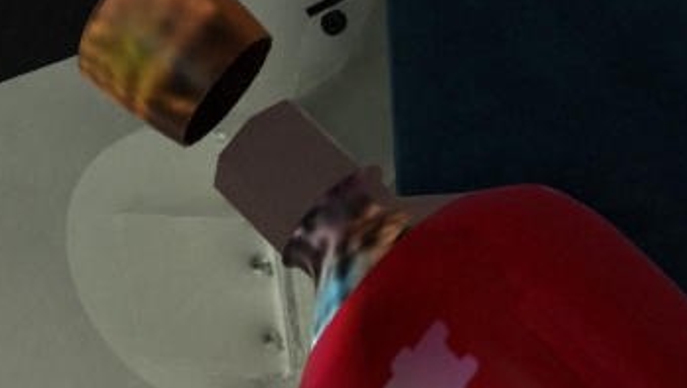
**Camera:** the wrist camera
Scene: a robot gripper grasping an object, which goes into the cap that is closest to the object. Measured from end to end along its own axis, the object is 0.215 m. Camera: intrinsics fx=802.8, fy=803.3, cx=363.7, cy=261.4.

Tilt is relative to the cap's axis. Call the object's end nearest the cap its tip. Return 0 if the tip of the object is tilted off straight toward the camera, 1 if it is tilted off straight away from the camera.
1
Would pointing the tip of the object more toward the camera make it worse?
No
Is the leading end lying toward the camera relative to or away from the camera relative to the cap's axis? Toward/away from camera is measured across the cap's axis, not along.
Away
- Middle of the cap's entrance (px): (227, 92)
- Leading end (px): (258, 146)
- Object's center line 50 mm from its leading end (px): (431, 315)
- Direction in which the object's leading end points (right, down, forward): [-0.69, -0.68, 0.24]
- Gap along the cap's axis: 10.1 mm
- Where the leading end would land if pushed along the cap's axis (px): (220, 115)
